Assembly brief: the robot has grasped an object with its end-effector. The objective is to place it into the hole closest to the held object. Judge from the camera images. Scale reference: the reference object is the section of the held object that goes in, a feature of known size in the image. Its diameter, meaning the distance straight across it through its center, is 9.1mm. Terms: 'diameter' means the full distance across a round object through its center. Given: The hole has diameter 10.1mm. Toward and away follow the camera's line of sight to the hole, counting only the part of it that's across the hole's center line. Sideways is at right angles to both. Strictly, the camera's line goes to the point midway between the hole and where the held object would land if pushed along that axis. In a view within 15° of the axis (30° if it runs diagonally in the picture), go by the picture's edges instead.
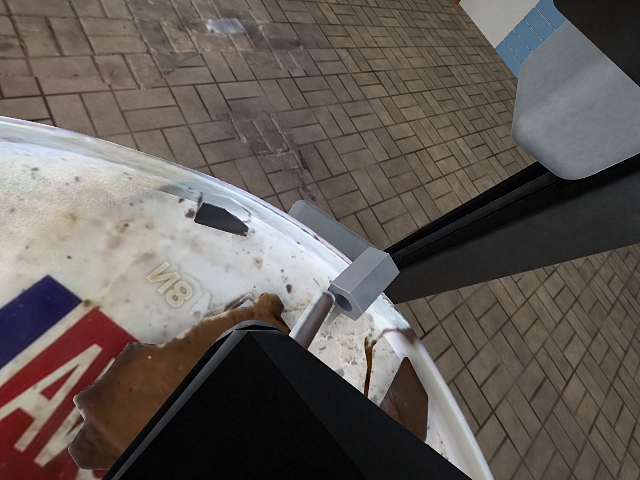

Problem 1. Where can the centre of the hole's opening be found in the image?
(343, 302)
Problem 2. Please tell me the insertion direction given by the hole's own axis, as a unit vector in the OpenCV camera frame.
[0.68, -0.54, 0.50]
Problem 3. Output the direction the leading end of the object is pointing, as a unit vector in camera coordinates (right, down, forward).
[0.51, -0.69, 0.52]
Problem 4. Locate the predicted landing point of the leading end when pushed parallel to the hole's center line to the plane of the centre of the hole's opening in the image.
(329, 292)
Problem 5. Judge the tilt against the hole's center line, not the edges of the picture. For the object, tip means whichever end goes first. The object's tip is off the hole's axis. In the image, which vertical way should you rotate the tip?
Down
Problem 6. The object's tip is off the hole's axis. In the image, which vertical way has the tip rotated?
Up
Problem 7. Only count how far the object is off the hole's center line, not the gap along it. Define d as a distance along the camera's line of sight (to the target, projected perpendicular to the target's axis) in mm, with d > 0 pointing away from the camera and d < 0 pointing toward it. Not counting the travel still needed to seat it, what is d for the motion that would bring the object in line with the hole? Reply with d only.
-2.7
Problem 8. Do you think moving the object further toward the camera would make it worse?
No
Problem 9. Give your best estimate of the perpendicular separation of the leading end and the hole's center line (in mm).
7.6 mm
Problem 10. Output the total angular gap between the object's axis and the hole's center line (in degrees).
13.3°
